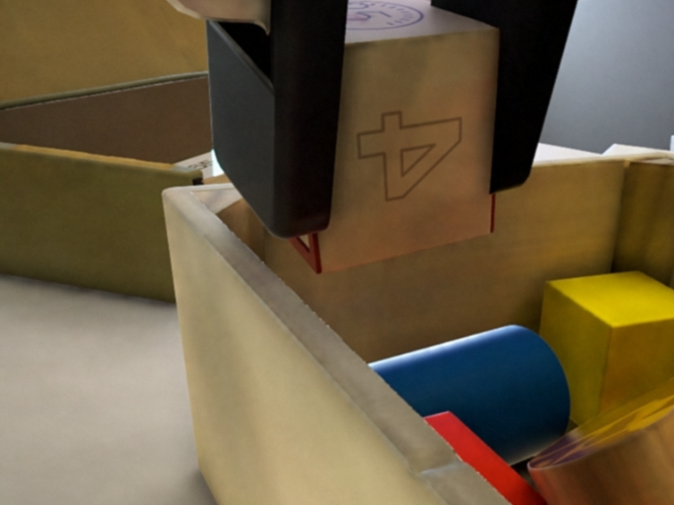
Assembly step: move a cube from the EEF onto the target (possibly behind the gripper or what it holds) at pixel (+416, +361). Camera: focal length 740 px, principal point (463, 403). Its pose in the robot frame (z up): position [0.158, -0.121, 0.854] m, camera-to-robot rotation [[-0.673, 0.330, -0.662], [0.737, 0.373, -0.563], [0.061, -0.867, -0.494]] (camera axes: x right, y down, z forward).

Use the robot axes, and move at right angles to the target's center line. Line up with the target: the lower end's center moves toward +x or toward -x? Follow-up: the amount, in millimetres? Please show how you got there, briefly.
Move to the right ≈ 8.4 mm, along [-0.73, 0.69, 0.00]
Move further from the camera ≈ 9.8 mm, along [-0.69, -0.73, 0.00]
x: 8.4 × -0.73 + 9.8 × -0.69 = -12.9 mm
=> -x, 12.9 mm
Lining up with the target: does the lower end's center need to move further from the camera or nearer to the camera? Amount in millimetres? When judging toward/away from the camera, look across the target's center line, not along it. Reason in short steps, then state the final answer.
Lower end at (370, 217), target at (416, 361)
Gap along the axis ≈ 30.6 mm
Pushed straight on, it lands at (370, 385)
Its miss has a component of 24.3 px nearer to the camera
Scale that way ≈ 2.47 px/mm
Offset = 24.3 / 2.47 = 9.8 mm
=> further, 9.8 mm
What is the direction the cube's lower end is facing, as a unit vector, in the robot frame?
[-0.13, -0.09, -0.99]
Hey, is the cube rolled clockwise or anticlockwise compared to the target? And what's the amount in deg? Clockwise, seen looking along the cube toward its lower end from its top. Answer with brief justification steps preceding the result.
Across its lower end, its midline runs from (282, 236) to (450, 201)
Matched to the target, that would run from (286, 240) to (444, 197)
So it's rolled about 7° clockwise
=> clockwise, 7 degrees
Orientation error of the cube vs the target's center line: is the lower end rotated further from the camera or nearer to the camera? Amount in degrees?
further, 9 degrees
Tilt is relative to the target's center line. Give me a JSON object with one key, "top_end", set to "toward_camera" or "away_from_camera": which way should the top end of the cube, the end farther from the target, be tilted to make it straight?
{"top_end": "away_from_camera"}
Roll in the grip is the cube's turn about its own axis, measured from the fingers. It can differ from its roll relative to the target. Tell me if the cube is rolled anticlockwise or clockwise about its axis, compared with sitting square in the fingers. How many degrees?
clockwise, 7 degrees
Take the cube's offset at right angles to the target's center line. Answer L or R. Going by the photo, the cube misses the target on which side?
L
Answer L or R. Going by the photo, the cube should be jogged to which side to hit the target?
R
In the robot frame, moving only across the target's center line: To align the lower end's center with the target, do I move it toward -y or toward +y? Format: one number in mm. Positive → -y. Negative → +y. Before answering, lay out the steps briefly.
Move to the right ≈ 8.4 mm, along [-0.73, 0.69, 0.00]
Move further from the camera ≈ 9.8 mm, along [-0.69, -0.73, 0.00]
y: 8.4 × 0.69 + 9.8 × -0.73 = -1.4 mm
=> +1.4
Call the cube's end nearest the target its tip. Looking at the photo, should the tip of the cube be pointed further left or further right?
It should be pointed further left.
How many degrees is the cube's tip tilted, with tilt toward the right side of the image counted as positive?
2°
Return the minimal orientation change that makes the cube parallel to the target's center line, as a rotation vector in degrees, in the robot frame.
[5, -8, 0]
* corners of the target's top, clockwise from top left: (254, 389), (515, 320), (550, 338), (282, 416)
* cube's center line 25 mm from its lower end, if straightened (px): (370, 46)
